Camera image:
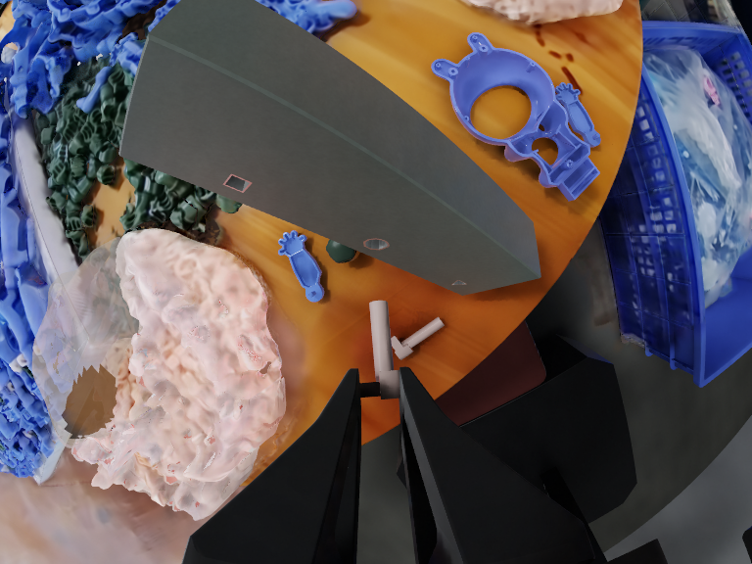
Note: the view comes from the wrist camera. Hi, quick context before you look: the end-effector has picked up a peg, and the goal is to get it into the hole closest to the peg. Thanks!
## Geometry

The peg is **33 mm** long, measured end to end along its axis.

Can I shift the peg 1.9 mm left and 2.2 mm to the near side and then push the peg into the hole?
No. Swing the peg's back end 7° left, pivoting on its leading end. Then make that move, and guide it straight in.
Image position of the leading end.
(378, 302)
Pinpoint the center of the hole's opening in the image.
(376, 244)
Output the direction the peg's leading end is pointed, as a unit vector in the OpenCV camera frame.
[-0.08, -0.95, 0.32]
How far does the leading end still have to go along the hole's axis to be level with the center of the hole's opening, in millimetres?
20.9 mm
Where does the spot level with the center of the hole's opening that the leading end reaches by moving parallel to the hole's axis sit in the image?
(381, 247)
